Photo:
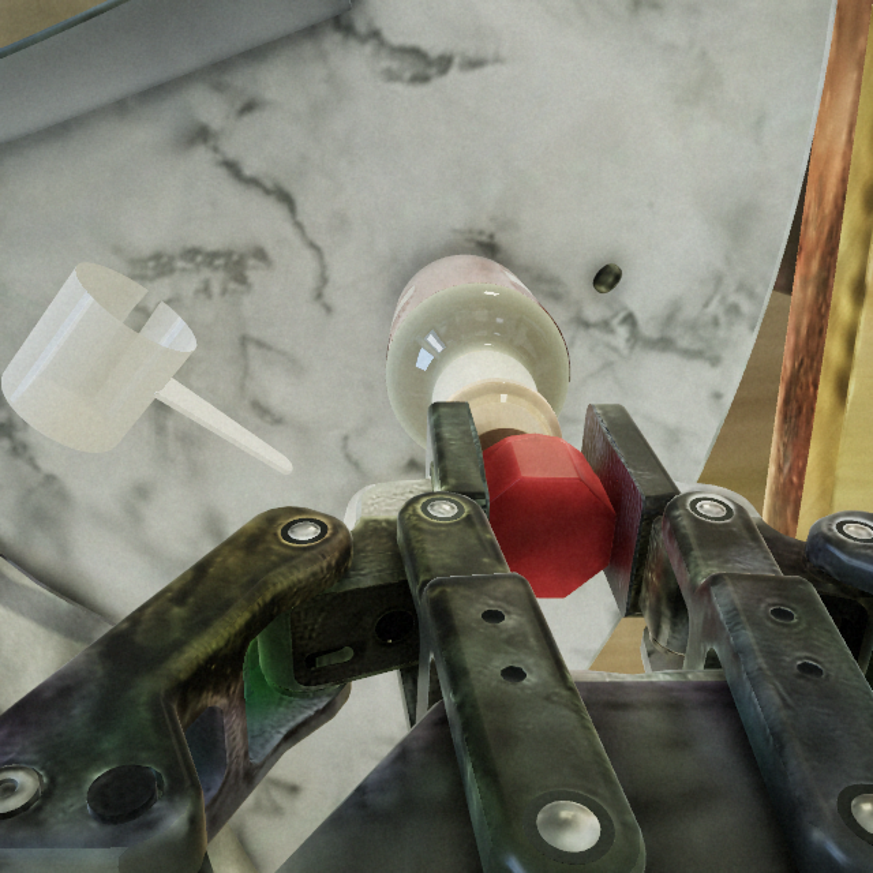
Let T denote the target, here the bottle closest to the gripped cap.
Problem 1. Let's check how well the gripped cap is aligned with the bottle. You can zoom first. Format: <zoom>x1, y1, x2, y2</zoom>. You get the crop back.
<zoom>400, 400, 650, 650</zoom>
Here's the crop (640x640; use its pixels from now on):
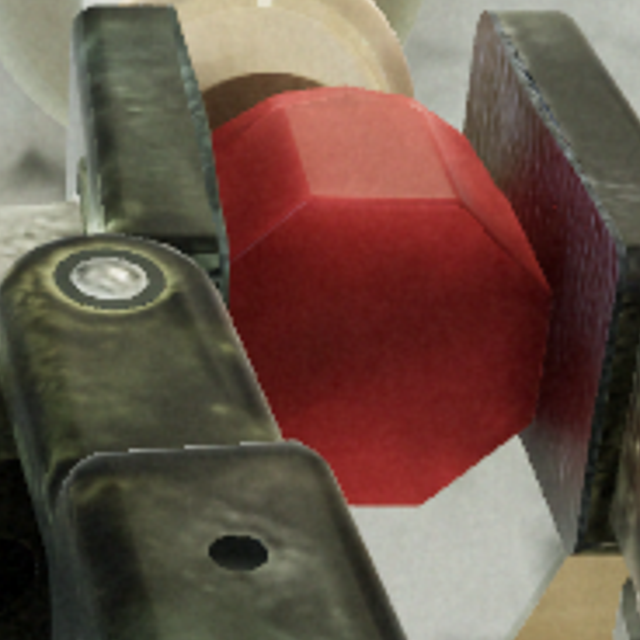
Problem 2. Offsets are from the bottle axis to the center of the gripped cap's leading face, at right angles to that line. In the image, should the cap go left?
Yes
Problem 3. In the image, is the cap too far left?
No
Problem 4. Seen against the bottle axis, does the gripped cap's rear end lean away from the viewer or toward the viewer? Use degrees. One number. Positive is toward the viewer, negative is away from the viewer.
-12
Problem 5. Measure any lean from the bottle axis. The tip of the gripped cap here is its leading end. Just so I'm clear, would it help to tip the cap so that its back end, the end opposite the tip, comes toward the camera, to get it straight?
Yes
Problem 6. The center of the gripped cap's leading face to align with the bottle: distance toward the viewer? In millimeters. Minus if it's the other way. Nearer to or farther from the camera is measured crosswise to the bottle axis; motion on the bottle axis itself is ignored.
2.7
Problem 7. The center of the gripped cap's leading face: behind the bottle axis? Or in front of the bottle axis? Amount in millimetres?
2.7 mm behind
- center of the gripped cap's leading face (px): [328, 241]
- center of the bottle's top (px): [267, 193]
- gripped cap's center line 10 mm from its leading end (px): [353, 319]
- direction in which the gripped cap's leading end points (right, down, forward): [-0.07, -0.45, 0.89]
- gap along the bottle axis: 5.7 mm
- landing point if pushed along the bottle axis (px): [319, 214]
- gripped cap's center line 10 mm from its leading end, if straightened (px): [345, 292]
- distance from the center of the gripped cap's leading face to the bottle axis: 4.0 mm
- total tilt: 12°
